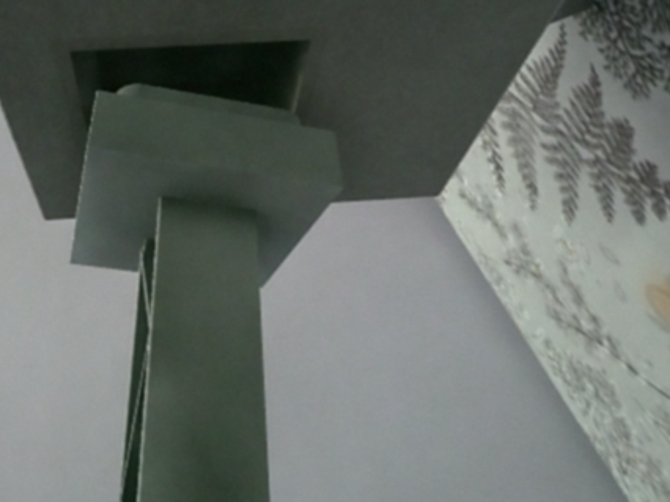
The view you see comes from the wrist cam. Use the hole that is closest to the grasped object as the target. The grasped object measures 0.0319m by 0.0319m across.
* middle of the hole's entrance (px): (190, 122)
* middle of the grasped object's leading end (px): (192, 151)
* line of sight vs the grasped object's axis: 53°
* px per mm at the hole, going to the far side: 3.9
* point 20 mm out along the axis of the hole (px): (201, 232)

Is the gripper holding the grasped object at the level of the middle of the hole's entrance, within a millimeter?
no
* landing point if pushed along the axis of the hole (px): (190, 122)
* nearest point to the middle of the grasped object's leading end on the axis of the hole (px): (193, 150)

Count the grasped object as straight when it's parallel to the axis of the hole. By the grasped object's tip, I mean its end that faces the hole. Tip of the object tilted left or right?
Right

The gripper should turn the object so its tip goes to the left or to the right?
So the tip goes to the left.

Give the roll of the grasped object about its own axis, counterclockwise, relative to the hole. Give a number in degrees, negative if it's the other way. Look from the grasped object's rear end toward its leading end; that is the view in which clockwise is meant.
-13

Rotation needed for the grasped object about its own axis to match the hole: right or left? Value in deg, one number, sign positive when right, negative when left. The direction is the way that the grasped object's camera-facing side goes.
-13
